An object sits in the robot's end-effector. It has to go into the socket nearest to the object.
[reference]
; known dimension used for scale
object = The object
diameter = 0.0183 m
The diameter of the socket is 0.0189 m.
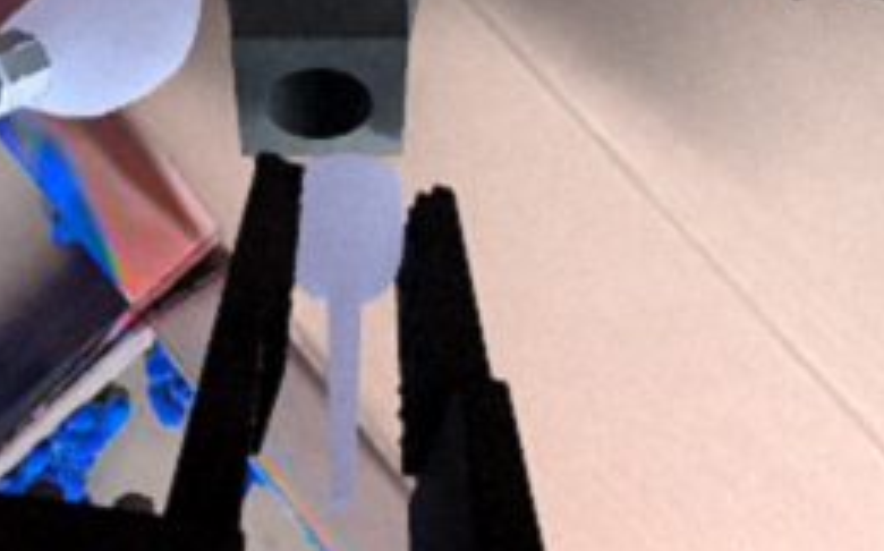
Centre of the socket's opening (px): (319, 105)
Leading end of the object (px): (346, 189)
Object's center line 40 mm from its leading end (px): (342, 459)
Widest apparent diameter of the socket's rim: 108 px
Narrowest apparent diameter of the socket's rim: 71 px
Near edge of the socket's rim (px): (319, 68)
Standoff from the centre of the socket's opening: 19 mm
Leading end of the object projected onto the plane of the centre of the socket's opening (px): (347, 97)
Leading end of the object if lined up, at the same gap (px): (314, 197)
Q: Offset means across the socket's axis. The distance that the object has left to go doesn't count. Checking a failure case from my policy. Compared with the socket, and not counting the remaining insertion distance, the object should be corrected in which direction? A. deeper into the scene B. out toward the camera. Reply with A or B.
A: A
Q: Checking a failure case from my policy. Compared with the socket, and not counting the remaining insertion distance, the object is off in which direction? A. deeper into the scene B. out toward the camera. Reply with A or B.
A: B
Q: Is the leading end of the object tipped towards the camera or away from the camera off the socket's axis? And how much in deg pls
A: Away, 1°
